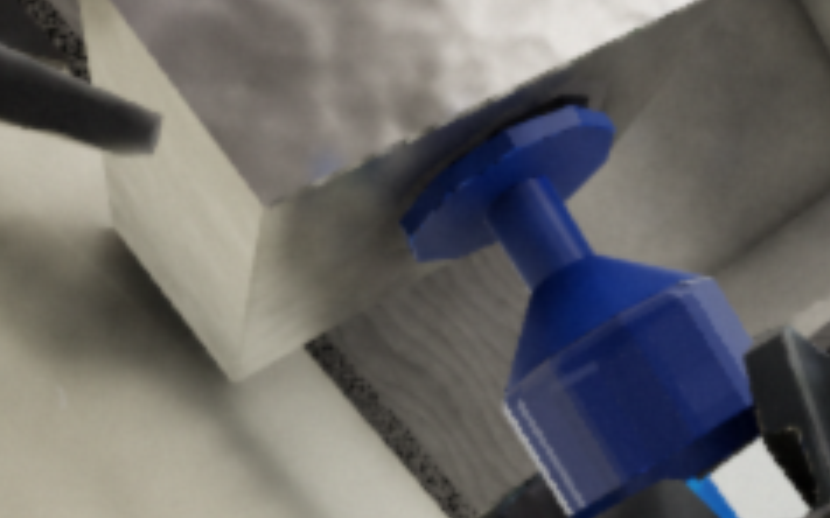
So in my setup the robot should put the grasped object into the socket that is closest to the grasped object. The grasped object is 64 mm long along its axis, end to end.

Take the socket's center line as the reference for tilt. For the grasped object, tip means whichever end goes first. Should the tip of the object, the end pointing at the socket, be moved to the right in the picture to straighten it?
No
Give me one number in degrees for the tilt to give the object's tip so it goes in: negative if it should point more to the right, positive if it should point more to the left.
+4°
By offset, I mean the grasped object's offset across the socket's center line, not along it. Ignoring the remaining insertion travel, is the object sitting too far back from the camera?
No.
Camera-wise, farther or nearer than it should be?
Nearer
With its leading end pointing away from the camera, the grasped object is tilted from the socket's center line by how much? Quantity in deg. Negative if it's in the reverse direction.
5
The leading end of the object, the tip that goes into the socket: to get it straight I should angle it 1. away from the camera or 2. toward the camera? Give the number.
2
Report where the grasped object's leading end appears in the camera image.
(504, 179)
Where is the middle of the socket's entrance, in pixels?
(495, 168)
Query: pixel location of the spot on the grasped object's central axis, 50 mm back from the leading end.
(647, 410)
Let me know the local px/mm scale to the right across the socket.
5.2
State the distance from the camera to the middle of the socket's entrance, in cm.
19.4 cm
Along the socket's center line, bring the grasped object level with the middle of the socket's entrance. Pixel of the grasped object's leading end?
(489, 158)
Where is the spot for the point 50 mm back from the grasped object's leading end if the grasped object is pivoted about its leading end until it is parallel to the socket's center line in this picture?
(662, 400)
